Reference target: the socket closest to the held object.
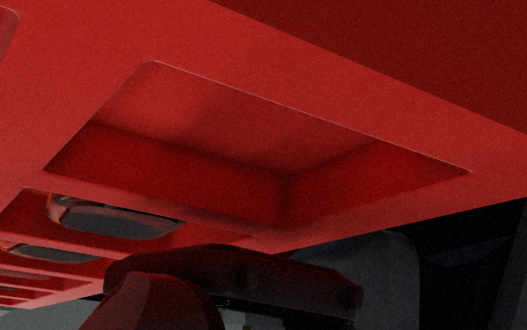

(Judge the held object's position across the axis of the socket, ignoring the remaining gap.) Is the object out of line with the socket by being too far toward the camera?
No
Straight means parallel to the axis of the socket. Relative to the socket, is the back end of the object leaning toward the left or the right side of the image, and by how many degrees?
Toward the left side, 2 degrees
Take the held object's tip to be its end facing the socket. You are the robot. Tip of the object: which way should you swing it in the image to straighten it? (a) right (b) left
b
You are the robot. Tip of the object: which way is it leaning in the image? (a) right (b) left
a
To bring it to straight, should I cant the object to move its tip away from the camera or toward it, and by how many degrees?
Tip away from the camera, 2°
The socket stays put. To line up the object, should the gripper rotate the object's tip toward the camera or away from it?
Rotate the tip 2° away from the camera.
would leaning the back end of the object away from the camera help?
no
